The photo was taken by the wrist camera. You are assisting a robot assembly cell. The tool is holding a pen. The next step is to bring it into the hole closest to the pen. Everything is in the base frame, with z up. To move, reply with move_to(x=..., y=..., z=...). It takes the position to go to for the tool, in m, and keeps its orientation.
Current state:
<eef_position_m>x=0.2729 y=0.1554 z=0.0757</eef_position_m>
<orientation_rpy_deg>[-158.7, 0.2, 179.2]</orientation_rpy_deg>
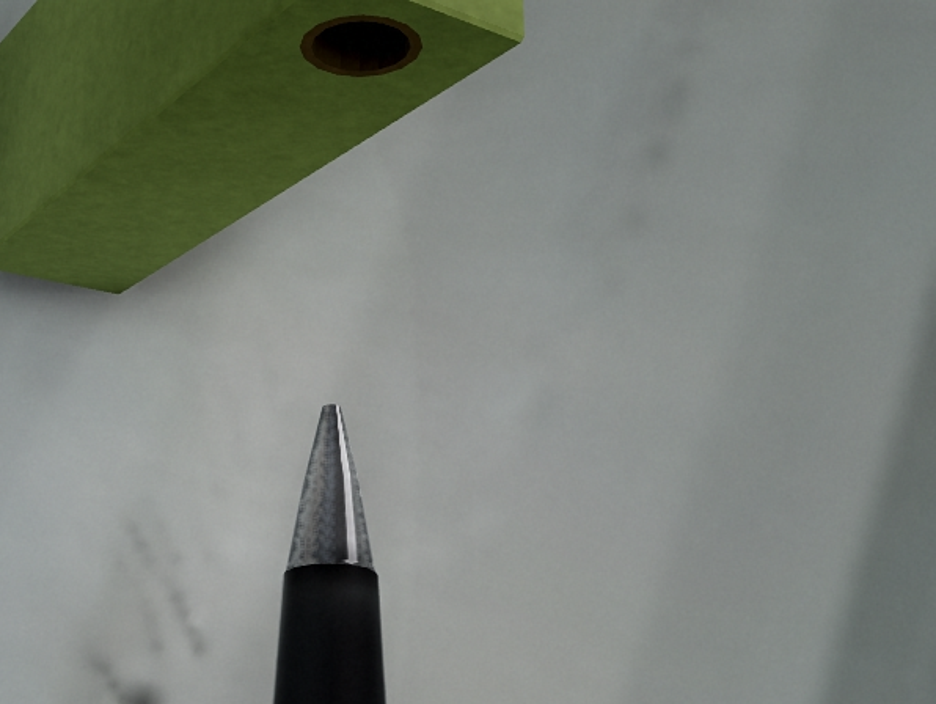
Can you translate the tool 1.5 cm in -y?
move_to(x=0.2729, y=0.1404, z=0.0757)
